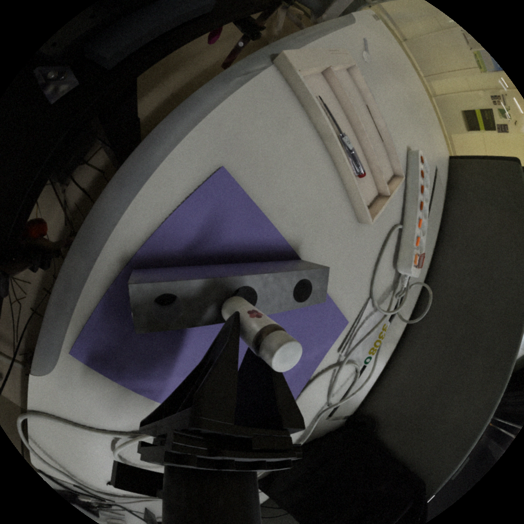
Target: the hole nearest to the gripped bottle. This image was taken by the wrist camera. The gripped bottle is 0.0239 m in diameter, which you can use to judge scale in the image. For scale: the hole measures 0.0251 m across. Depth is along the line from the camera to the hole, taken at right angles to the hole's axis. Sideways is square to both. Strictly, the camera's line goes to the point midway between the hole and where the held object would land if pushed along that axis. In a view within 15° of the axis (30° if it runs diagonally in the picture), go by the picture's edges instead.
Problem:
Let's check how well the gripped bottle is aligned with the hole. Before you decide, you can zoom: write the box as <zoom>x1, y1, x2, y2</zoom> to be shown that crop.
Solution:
<zoom>190, 250, 310, 370</zoom>
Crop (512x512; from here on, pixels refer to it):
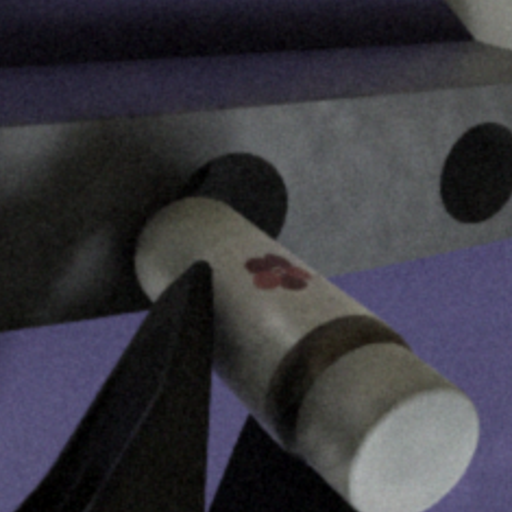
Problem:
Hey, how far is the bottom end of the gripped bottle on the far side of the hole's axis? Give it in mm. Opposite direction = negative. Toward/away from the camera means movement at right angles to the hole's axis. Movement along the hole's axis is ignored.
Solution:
-2.5
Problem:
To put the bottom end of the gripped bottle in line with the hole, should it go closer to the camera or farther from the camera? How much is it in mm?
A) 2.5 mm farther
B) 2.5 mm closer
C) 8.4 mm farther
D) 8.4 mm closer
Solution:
A
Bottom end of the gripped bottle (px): [188, 250]
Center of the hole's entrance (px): [232, 212]
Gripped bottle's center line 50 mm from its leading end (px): [312, 365]
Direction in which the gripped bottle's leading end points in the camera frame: [-0.49, -0.17, 0.86]
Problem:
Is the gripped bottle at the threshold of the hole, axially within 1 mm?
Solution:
Yes
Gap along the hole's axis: 0.7 mm
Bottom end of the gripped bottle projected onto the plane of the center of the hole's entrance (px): [186, 249]
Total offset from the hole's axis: 11.8 mm
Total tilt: 0 degrees
